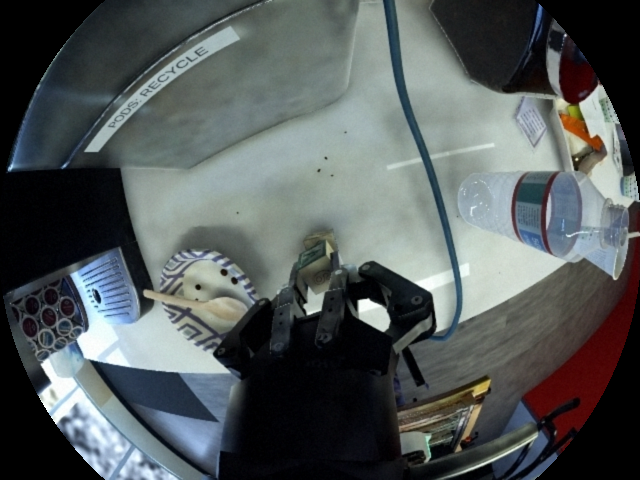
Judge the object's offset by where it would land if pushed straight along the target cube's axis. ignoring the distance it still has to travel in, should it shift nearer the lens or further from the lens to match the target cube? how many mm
nearer the lens, 5.8 mm
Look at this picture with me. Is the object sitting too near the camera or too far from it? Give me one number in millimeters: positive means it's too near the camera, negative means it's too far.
-5.8 mm
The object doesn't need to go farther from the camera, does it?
No, it doesn't.
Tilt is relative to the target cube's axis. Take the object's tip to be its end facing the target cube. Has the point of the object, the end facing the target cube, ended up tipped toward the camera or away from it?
Toward the camera
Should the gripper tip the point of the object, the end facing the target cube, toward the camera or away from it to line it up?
Away from it
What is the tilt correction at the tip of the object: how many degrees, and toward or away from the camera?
11° away from the camera
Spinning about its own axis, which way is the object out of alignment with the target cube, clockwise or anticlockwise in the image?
It's out anticlockwise.
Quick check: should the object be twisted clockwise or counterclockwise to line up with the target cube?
clockwise
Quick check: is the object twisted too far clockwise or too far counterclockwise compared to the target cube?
counterclockwise
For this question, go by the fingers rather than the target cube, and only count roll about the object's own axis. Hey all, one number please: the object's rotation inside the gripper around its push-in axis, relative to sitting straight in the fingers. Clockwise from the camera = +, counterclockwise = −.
-8°
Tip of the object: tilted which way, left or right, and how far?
3° to the left
